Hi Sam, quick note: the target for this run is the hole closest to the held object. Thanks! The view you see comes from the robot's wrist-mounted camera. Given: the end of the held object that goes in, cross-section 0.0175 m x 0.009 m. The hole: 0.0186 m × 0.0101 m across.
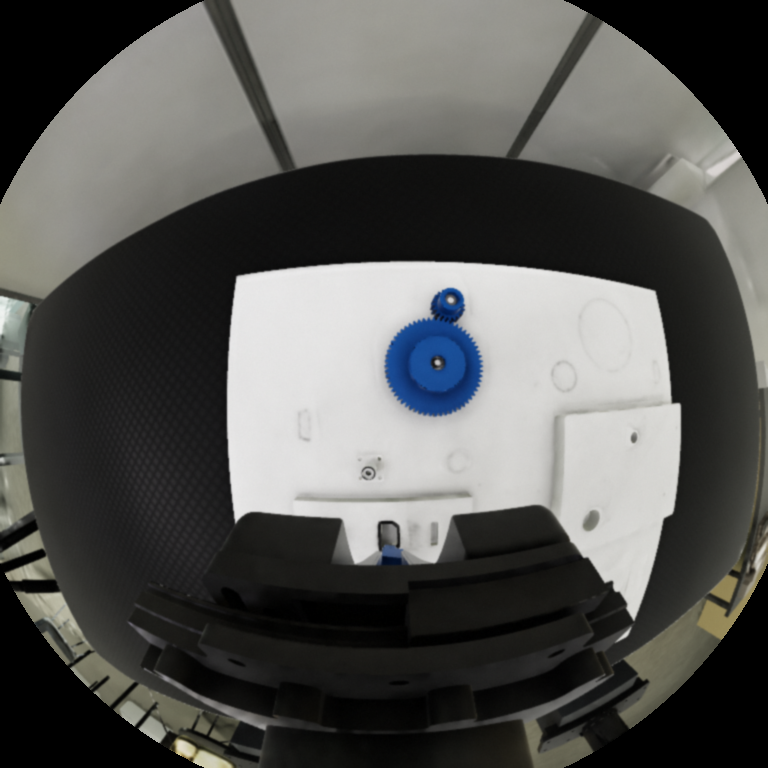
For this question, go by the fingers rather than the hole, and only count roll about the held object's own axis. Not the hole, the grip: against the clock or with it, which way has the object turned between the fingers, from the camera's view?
with
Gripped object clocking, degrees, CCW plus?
-8.0°
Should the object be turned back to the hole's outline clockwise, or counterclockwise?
counterclockwise
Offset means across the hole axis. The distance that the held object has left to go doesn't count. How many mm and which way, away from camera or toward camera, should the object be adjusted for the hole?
6.9 mm toward the camera.
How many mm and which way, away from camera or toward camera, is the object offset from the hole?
6.9 mm away from the camera.
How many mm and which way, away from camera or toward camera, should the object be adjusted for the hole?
6.9 mm toward the camera.
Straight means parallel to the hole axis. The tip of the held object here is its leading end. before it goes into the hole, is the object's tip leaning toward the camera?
no
